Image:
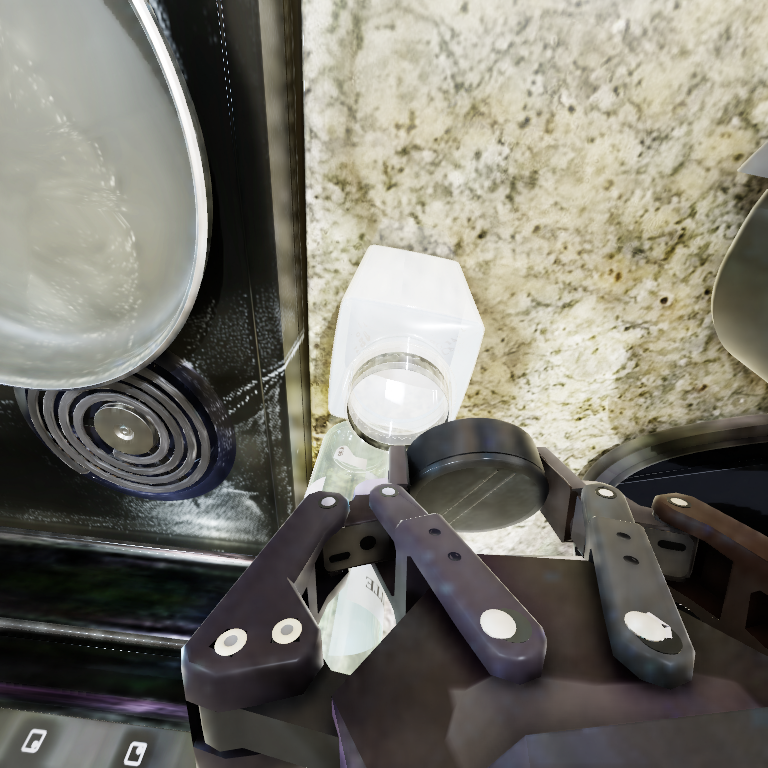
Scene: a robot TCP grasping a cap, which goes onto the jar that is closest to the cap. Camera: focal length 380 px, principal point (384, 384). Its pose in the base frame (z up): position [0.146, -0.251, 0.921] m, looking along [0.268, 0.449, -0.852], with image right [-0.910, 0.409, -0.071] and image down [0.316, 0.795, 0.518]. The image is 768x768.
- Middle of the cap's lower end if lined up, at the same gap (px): (395, 437)
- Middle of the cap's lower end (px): (468, 459)
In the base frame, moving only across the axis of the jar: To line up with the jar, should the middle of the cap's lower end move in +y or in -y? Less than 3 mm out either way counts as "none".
-y
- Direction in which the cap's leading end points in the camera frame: [0.02, -0.69, 0.73]
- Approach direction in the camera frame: [0.07, -0.52, 0.85]
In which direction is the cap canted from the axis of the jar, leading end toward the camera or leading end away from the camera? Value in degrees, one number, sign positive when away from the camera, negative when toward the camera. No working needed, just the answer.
-12.2
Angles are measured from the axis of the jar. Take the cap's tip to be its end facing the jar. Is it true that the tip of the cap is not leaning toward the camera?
No
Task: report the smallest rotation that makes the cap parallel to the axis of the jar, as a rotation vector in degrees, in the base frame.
[12, -2, 0]
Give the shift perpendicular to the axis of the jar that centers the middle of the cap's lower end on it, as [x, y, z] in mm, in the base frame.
[23.9, -22.3, 0.0]
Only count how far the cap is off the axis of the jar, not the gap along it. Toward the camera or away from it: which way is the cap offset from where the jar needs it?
Away
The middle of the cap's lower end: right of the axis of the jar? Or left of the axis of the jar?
Right
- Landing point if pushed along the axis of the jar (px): (464, 435)
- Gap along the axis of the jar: 16.6 mm
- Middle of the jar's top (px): (397, 413)
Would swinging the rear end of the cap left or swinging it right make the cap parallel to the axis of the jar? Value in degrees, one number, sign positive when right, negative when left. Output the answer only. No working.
-1.5
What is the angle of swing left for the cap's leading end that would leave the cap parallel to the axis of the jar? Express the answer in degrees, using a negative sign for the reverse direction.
-1.5
